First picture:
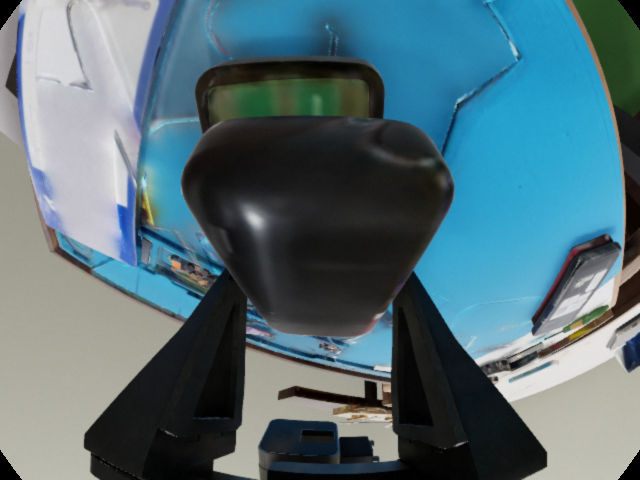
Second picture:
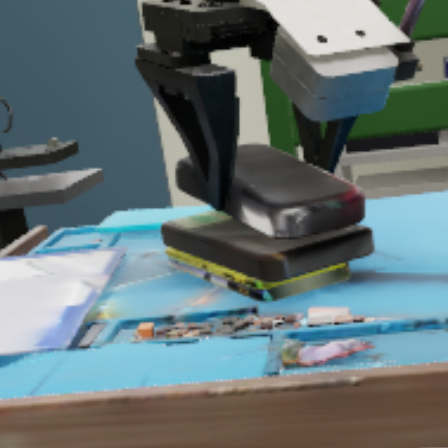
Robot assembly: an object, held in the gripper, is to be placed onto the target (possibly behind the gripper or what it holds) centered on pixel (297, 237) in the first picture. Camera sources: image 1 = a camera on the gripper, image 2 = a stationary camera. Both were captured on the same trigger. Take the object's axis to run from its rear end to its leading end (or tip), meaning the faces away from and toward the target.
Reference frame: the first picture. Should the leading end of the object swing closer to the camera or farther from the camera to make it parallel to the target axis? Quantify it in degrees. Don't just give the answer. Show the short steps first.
If it were straight, the object would be seen about 49° from end-on
It's seen about 59° from end-on
Its rear end leans 59 - 49 = 10° farther from the camera, so its leading end points closer to the camera
Answer: Farther, 10°
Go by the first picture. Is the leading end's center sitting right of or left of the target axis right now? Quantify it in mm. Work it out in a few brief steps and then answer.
Leading end at (314, 258), target at (297, 237)
Gap along the axis ≈ 10.7 mm
Pushed straight on, it lands at (315, 238)
Its miss has a component of 18.0 px right
Scale that way ≈ 2.44 px/mm
Offset = 18.0 / 2.44 = 7.4 mm
Answer: Right, 7.4 mm
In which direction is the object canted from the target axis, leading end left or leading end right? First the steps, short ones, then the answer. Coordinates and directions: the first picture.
Leading end at (314, 258)
10 mm back along its center line: (313, 281)
If it were straight, that would be at (312, 279)
The difference has a component of 0.8 px right
At about 2.79 px/mm, that's 0.8 / 2.79 = 0.3 mm
Its rear end leans asin(0.3 / 10) = 2° that way, so its leading end points left
Answer: Left
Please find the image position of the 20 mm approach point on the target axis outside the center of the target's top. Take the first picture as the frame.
(292, 276)
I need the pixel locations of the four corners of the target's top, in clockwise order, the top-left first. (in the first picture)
(186, 80), (397, 71), (356, 317), (255, 312)
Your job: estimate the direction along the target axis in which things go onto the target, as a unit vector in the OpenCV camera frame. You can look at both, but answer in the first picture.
[0.04, -0.71, 0.71]
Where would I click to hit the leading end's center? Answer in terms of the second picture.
(265, 201)
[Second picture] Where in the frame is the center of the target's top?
(255, 224)
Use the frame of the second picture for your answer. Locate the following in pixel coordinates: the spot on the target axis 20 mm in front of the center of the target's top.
(250, 187)
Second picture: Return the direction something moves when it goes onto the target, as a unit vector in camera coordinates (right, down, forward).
[0.13, 0.94, 0.33]
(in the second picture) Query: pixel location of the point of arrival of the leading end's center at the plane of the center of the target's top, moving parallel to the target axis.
(267, 221)
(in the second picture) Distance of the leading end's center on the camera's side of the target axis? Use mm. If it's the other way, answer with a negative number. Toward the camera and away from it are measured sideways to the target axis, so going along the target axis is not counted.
-3.5
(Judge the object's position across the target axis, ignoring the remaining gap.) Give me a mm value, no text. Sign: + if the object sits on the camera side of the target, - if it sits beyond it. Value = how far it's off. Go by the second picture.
-3.5
